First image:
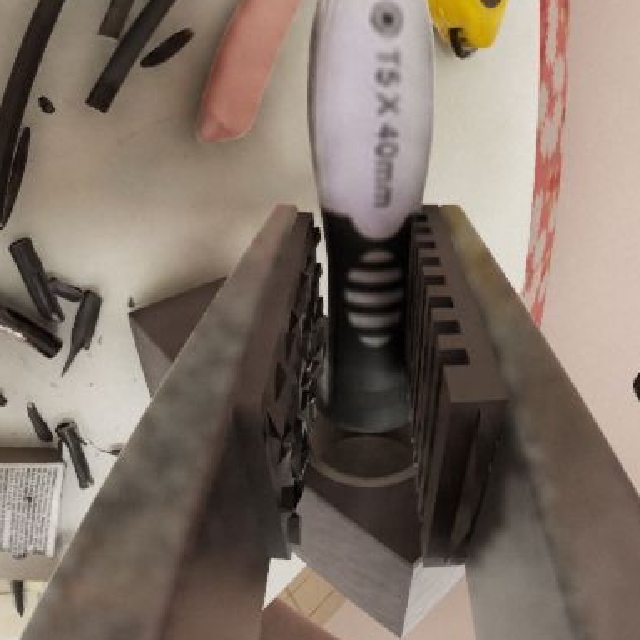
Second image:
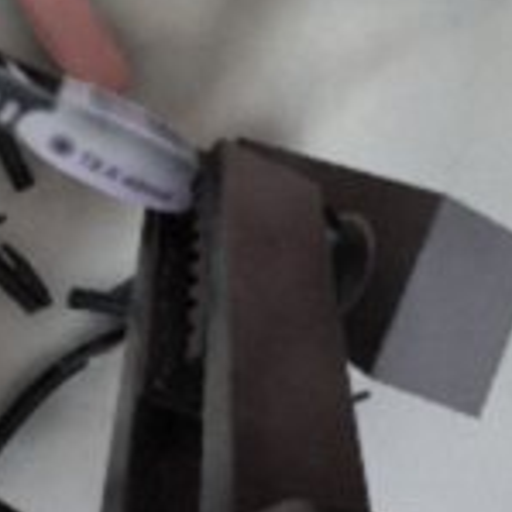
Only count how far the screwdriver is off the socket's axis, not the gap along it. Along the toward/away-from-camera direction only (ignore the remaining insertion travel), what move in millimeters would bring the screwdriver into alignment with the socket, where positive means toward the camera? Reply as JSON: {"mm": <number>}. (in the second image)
{"mm": 2}

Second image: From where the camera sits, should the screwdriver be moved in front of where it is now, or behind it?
in front

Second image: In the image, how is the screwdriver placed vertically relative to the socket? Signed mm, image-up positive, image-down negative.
+2 mm
